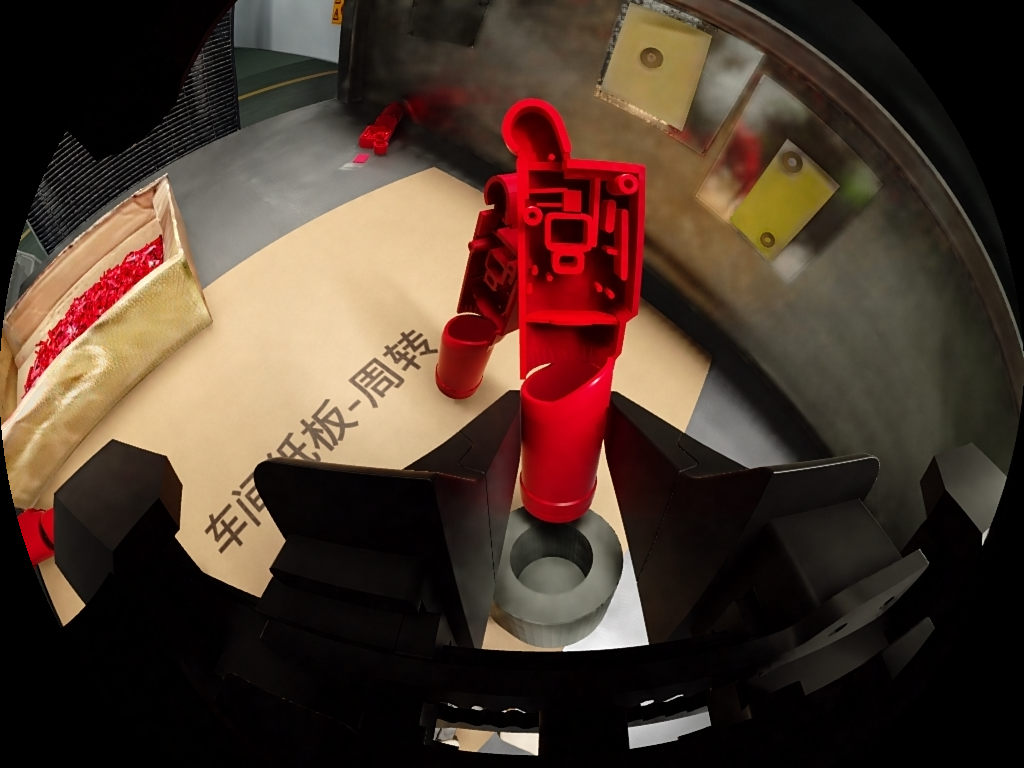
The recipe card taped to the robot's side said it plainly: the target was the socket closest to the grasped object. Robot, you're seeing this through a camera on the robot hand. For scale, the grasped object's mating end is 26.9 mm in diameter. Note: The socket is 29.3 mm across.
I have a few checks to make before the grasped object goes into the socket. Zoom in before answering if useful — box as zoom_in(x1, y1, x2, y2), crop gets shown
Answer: zoom_in(300, 260, 760, 720)
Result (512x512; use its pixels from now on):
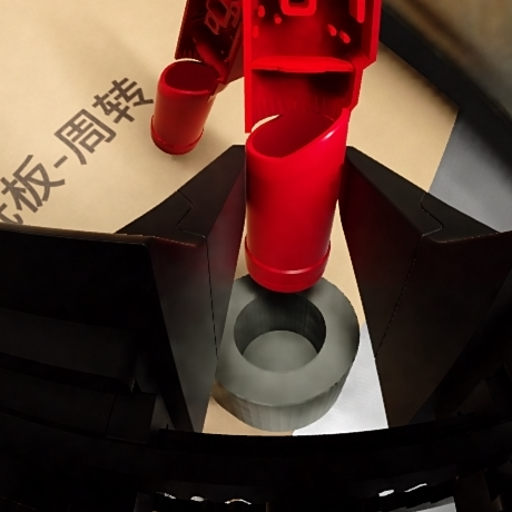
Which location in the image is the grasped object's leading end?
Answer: (285, 262)
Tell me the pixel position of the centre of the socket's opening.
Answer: (279, 330)
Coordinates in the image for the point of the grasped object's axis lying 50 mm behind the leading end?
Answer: (296, 124)
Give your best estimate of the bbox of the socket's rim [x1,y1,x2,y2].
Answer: [233, 292, 326, 372]
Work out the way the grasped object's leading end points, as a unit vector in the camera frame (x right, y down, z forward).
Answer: [0.02, 0.87, 0.49]
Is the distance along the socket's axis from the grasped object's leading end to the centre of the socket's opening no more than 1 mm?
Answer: no
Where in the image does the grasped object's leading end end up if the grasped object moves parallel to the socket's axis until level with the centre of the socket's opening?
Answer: (285, 280)
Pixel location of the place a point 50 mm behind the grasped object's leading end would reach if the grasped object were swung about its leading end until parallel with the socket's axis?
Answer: (284, 136)
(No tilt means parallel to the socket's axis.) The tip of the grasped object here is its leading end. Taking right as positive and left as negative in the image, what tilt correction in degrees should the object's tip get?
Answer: 4°
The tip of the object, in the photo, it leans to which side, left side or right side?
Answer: left
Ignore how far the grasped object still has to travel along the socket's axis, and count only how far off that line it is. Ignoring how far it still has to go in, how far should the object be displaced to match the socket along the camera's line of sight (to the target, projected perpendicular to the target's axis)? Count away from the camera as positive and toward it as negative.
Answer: -19.3 mm
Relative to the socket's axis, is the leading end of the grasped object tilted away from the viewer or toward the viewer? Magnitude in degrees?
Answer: toward, 6°
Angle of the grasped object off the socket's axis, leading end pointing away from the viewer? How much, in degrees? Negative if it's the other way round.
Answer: -6
